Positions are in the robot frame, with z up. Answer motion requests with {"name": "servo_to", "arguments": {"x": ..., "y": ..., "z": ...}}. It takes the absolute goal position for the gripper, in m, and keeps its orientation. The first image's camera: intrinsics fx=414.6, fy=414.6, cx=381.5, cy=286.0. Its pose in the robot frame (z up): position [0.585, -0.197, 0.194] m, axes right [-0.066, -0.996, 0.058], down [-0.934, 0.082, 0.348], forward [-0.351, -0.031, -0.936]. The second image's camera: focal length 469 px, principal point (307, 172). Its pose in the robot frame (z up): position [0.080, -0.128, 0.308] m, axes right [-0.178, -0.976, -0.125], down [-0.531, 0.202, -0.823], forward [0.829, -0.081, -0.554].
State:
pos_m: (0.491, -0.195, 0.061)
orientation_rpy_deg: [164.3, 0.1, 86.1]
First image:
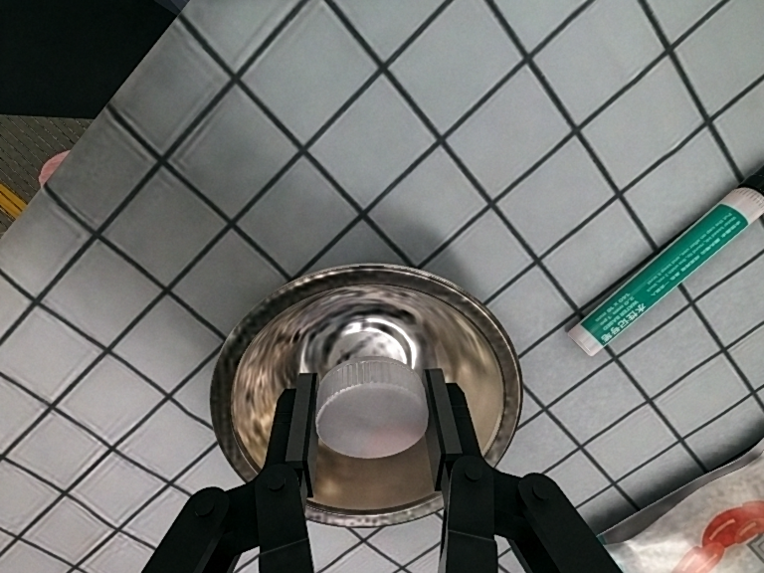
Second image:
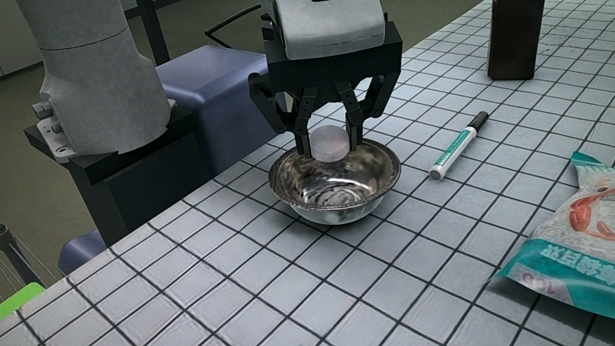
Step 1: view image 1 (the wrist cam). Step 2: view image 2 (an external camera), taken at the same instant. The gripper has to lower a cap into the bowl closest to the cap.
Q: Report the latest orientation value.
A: [164.3, 0.1, 86.1]

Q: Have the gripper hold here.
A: {"name": "servo_to", "arguments": {"x": 0.491, "y": -0.195, "z": 0.061}}

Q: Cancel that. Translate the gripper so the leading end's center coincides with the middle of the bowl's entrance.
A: {"name": "servo_to", "arguments": {"x": 0.473, "y": -0.194, "z": 0.048}}
